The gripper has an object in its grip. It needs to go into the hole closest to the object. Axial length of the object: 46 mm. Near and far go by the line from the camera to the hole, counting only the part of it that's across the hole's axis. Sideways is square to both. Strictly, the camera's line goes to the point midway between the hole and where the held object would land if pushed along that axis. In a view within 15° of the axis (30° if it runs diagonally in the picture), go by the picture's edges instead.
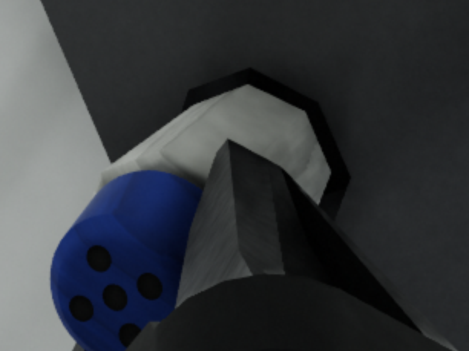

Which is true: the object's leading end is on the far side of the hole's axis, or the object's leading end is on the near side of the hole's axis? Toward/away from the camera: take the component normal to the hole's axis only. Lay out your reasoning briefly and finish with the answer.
Leading end at (254, 162), hole at (256, 164)
Gap along the axis ≈ 4.0 mm
Pushed straight in, it lands at (266, 152)
Its miss has a component of 15.7 px to the near side
Scale that way ≈ 5.65 px/mm
Offset = 15.7 / 5.65 = 2.8 mm
Answer: near side
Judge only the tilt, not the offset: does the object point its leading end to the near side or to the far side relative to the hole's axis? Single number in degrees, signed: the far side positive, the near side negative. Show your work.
Leading end at (254, 162)
30 mm back along its center line: (173, 241)
If it were straight, that would be at (147, 253)
The difference has a component of 26.4 px to the near side
At about 6.48 px/mm, that's 26.4 / 6.48 = 4.1 mm
Its rear end leans asin(4.1 / 30) = 8° that way, so its leading end points to the far side
Answer: 8
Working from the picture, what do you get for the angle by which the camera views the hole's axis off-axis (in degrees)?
35
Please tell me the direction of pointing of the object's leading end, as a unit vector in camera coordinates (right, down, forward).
[0.33, -0.10, 0.94]
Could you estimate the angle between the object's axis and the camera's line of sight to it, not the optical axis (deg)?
27
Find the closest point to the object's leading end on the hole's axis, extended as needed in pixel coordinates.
(244, 175)
